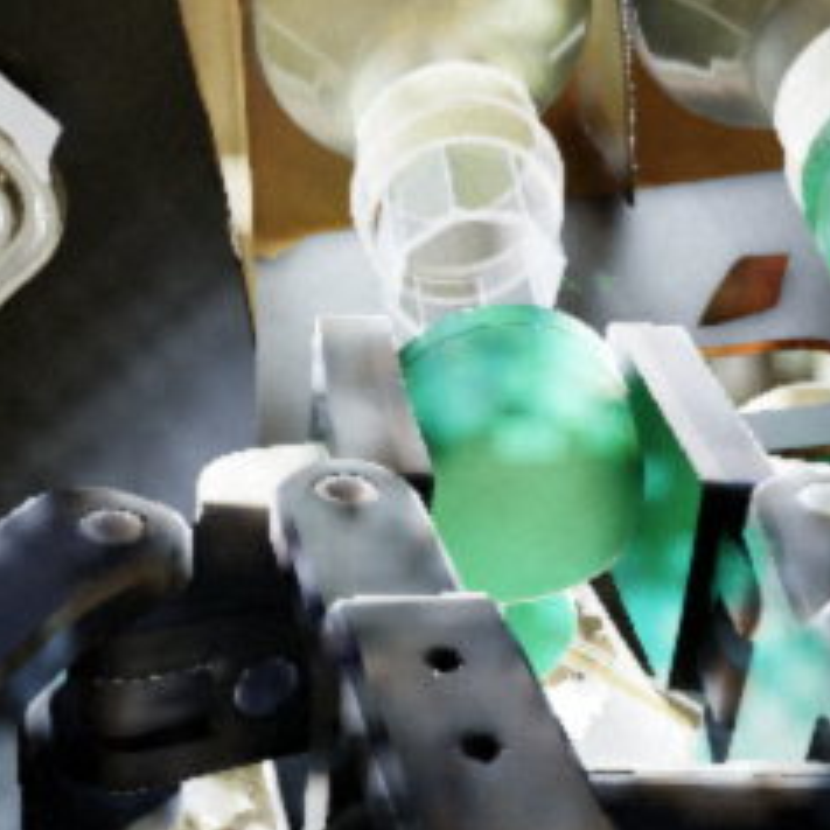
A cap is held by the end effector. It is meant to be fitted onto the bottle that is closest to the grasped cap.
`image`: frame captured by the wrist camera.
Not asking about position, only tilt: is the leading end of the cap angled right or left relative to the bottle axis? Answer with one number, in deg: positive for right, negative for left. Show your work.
Leading end at (495, 401)
10 mm back along its center line: (507, 466)
If it were straight, that would be at (507, 465)
The difference has a component of 0.3 px left
At about 10.31 px/mm, that's 0.3 / 10.31 = 0.0 mm
Its back end leans asin(0.0 / 10) = 0° that way
Answer: 0
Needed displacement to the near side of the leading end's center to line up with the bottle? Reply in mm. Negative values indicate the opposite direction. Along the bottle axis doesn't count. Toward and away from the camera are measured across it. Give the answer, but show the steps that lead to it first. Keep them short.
Leading end at (495, 401), bottle at (474, 284)
Gap along the axis ≈ 24.0 mm
Pushed straight on, it lands at (470, 267)
Its miss has a component of 17.0 px to the near side
Scale that way ≈ 7.24 px/mm
Offset = 17.0 / 7.24 = 2.3 mm
Answer: -2.3
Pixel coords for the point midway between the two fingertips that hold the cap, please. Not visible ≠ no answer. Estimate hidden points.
(487, 405)
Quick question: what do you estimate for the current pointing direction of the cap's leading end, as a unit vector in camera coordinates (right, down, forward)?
[0.00, -0.72, 0.69]
